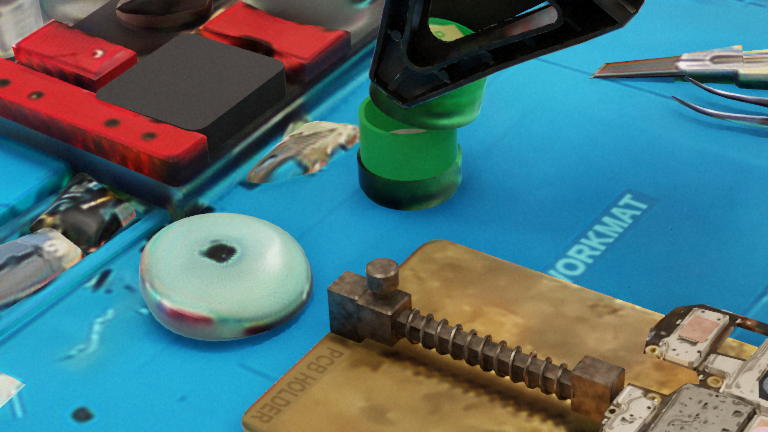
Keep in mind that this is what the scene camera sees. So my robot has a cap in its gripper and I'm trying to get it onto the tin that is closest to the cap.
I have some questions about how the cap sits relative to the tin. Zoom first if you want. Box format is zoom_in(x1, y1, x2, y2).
zoom_in(340, 0, 590, 250)
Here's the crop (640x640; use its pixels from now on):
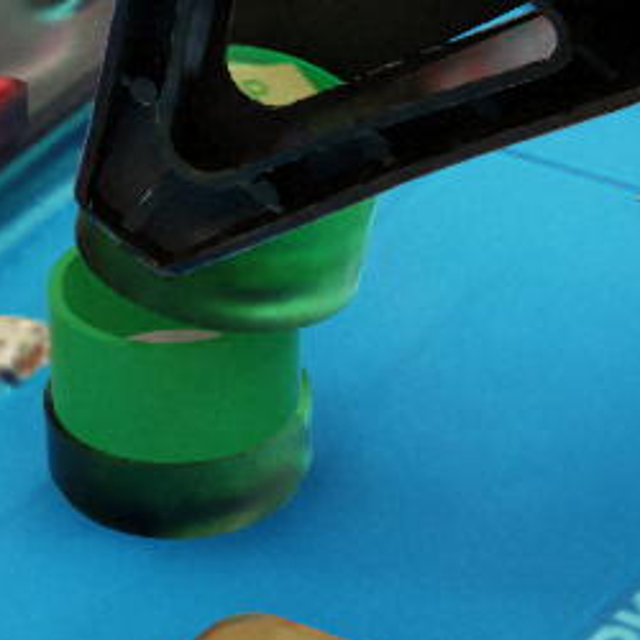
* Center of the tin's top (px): [172, 282]
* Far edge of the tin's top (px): [170, 216]
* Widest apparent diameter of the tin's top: 253 px
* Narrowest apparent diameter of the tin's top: 133 px
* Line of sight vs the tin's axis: 58°
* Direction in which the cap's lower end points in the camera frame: [-0.16, 0.80, 0.58]
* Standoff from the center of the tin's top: 4.8 mm
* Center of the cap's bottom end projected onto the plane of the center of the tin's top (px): [218, 291]
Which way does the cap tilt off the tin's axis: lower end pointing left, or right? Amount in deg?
12° left
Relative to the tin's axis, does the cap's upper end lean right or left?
Right
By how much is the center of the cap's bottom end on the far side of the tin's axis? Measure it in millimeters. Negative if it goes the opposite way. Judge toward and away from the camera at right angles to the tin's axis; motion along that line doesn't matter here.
-2.2
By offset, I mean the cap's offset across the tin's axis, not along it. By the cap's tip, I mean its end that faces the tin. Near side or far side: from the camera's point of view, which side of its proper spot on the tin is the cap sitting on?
Near side
